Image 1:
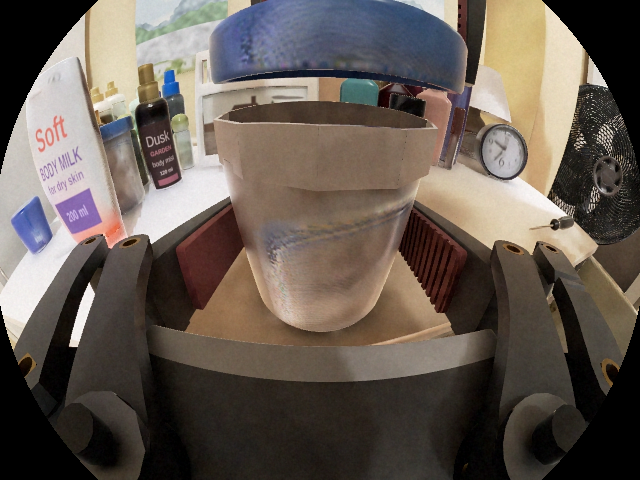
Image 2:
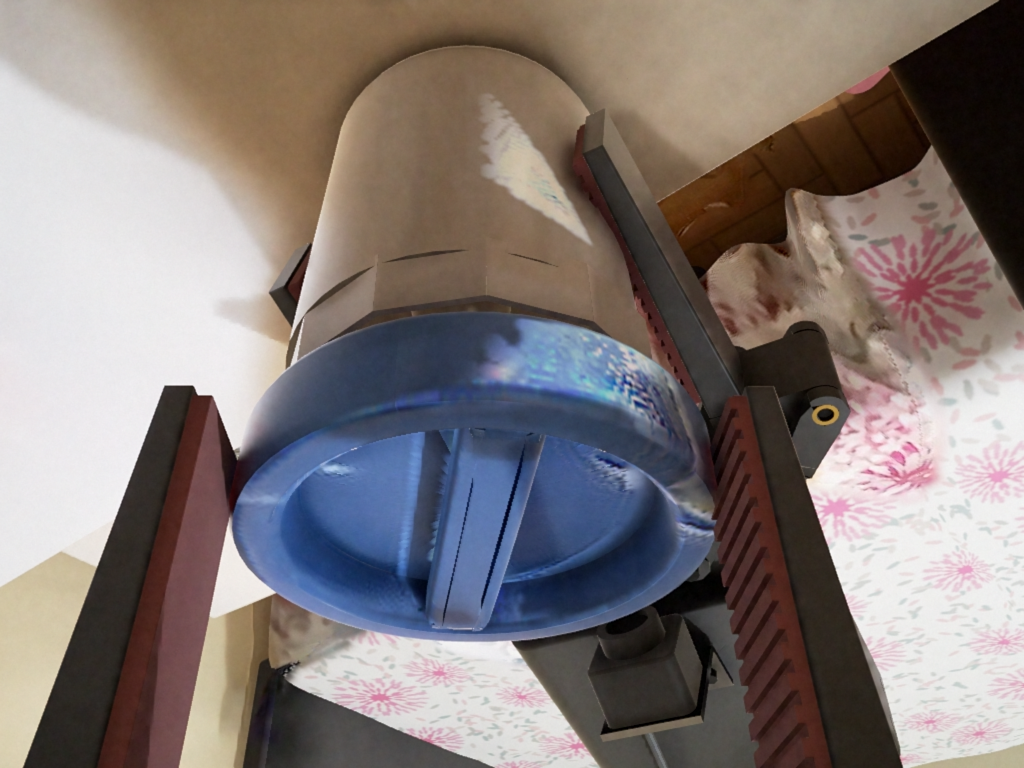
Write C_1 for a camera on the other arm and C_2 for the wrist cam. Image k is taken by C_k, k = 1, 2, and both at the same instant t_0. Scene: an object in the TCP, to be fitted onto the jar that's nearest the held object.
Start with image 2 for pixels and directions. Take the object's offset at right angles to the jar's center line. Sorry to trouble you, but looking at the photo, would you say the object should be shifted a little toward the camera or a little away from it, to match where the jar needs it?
away
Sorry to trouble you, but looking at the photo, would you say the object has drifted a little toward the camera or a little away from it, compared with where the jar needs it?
toward
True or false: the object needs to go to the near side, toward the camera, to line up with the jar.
False
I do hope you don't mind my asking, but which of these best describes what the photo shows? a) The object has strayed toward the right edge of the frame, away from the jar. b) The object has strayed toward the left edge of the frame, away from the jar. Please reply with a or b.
a
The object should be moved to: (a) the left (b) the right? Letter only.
a
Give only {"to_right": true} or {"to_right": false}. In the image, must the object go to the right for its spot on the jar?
{"to_right": false}
